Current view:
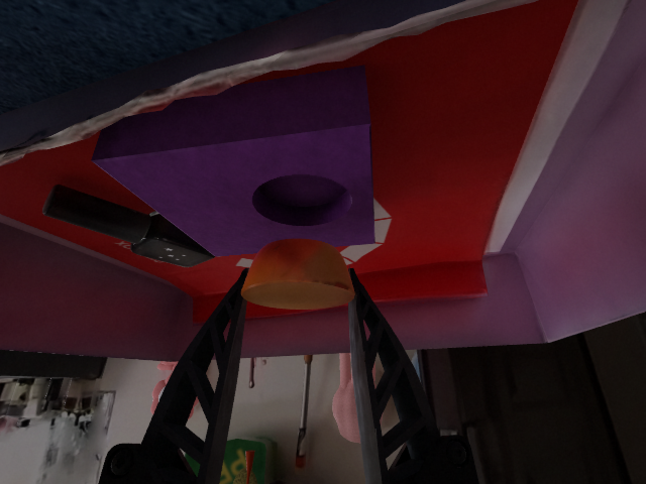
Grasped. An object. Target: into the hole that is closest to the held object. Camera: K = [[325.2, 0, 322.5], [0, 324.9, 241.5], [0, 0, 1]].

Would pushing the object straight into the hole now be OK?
Not yet. Move the object 1 mm to the right and 2 mm nearer to the camera. Then slide it straight in.

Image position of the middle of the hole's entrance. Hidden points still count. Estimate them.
(302, 203)

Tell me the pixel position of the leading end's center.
(300, 254)

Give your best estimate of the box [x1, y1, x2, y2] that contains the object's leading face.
[257, 237, 341, 267]

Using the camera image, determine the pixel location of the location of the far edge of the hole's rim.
(302, 226)

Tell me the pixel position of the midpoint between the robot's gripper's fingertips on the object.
(299, 258)

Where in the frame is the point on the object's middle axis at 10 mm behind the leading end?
(299, 280)

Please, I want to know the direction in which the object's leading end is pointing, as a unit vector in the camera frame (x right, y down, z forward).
[0.00, -0.92, 0.40]

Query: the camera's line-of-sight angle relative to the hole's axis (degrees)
59

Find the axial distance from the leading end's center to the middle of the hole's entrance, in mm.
20

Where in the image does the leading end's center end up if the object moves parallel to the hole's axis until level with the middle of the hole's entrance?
(300, 206)
